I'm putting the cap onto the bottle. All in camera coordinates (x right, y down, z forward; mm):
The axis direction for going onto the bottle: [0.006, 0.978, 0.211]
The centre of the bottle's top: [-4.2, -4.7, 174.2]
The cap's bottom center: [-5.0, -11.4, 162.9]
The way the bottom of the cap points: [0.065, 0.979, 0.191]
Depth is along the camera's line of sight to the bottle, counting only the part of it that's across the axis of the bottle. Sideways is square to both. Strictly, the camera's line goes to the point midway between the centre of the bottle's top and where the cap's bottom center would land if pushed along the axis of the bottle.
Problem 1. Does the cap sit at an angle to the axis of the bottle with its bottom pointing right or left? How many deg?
3° right
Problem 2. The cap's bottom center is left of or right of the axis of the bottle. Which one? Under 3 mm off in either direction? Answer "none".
none
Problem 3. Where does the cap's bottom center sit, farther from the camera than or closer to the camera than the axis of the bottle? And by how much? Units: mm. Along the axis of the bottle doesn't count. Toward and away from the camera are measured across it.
10 mm closer
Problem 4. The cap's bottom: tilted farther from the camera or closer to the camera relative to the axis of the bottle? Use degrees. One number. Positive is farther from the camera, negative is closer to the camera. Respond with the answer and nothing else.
-1
